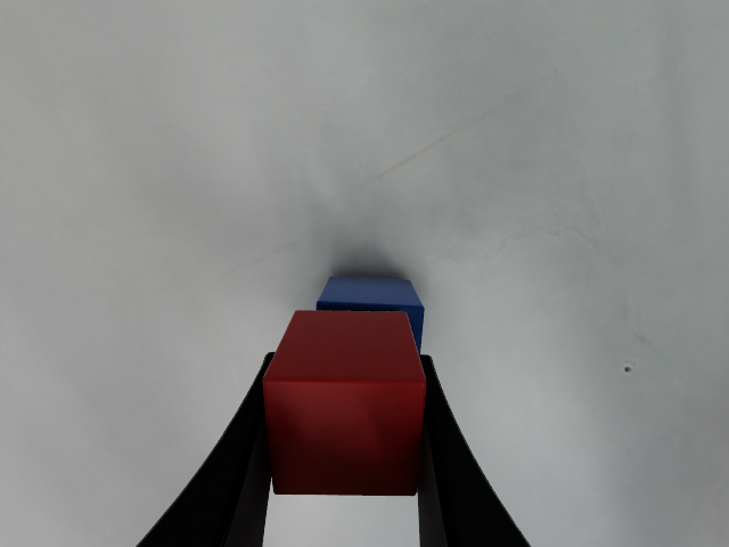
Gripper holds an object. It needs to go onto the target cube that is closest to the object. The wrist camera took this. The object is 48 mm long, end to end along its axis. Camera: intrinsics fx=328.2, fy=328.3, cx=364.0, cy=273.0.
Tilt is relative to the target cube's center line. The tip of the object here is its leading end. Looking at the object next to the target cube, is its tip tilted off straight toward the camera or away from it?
Its tip is tilted off toward the camera.
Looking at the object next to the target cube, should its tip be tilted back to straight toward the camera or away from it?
Its tip should be tilted back away from the camera.
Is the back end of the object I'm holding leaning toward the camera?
No.
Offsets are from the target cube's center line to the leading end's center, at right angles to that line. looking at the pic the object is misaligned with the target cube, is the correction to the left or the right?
to the right
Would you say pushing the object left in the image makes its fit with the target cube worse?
Yes
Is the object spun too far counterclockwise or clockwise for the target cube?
Counterclockwise
